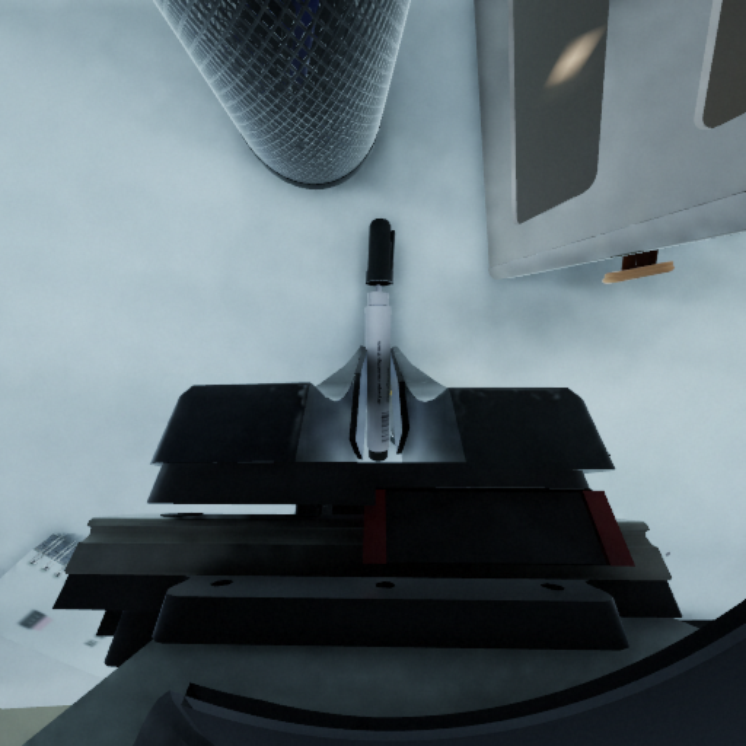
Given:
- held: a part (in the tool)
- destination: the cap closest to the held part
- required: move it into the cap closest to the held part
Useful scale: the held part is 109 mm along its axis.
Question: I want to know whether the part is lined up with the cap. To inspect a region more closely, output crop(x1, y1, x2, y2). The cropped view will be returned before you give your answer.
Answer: crop(320, 250, 470, 400)
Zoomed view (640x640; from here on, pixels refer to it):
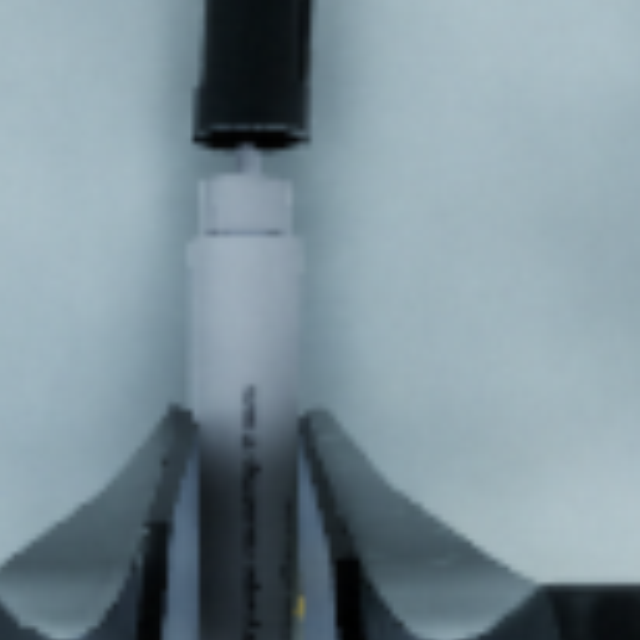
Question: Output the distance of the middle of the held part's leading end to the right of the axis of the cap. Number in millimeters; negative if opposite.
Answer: -0.5
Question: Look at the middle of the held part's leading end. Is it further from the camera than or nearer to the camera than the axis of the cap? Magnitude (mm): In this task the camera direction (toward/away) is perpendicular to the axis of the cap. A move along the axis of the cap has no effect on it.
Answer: Can't tell exactly from this view: probably between 7.0 mm nearer and 8.0 mm further. I'd look again from closer, or from another side.
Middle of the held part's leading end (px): (247, 145)
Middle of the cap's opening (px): (251, 140)
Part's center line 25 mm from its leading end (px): (247, 328)
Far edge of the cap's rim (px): (251, 152)
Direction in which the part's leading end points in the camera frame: [0.00, -0.99, -0.14]
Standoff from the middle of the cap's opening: 0.7 mm
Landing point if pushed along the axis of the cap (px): (247, 140)
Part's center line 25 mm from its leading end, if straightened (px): (245, 328)
